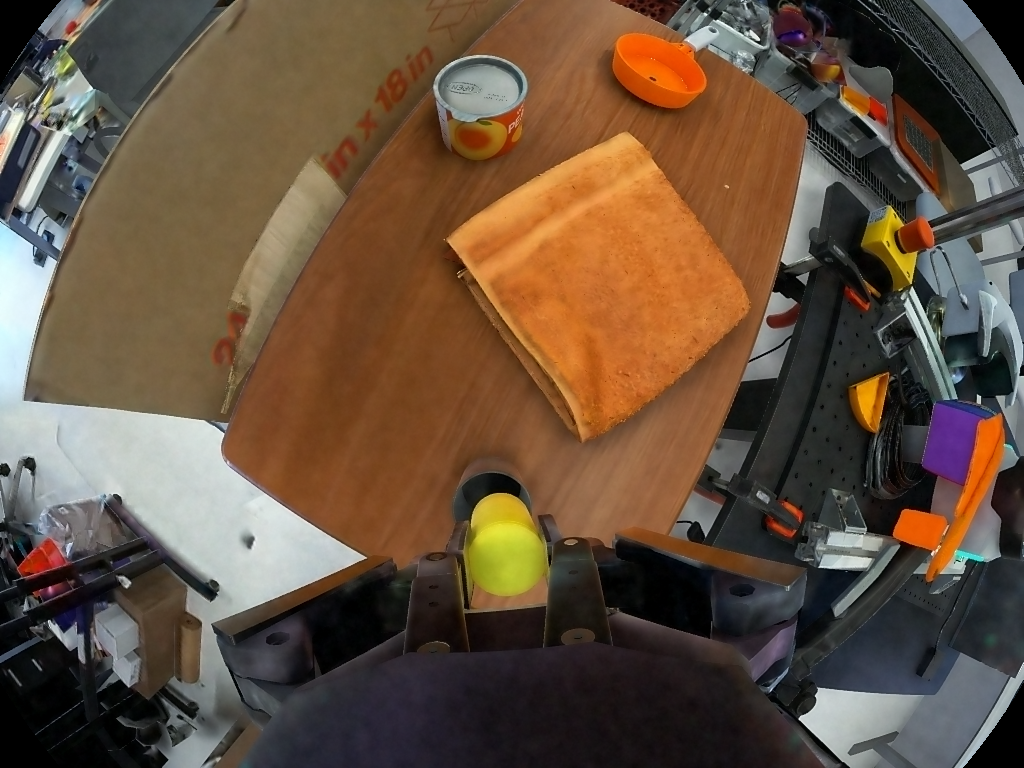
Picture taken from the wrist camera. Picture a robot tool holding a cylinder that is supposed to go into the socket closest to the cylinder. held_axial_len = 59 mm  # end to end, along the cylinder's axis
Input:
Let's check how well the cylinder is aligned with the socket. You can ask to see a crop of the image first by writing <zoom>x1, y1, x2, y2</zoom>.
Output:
<zoom>440, 450, 590, 600</zoom>
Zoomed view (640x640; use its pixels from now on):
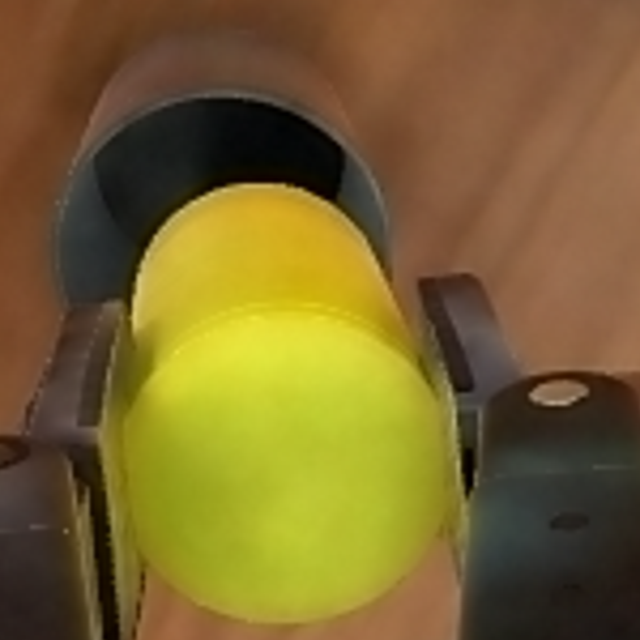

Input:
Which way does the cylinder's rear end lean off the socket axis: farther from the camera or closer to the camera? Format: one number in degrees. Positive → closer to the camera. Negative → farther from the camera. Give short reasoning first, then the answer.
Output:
Leading end at [259, 302]
50 mm back along its center line: [280, 440]
If it were straight, that would be at [274, 456]
The difference has a component of 15.8 px closer to the camera
At about 9.9 px/mm, that's 15.8 / 9.9 = 1.6 mm
Its rear end leans asin(1.6 / 50) = 2° that way, so its leading end points farther from the camera
=> 2

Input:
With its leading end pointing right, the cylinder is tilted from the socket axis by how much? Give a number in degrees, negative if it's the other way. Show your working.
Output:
Leading end at [259, 302]
50 mm back along its center line: [280, 440]
If it were straight, that would be at [274, 456]
The difference has a component of 6.6 px right
At about 10.97 px/mm, that's 6.6 / 10.97 = 0.6 mm
Its rear end leans asin(0.6 / 50) = 1° that way, so its leading end points left
=> -1
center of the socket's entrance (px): [221, 255]
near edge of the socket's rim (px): [212, 96]
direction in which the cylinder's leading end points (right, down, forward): [-0.07, 0.07, 1.00]
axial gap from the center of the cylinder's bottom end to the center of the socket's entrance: 15.4 mm
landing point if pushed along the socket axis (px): [255, 267]
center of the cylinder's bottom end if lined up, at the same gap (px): [222, 289]
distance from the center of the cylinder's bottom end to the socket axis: 4.6 mm
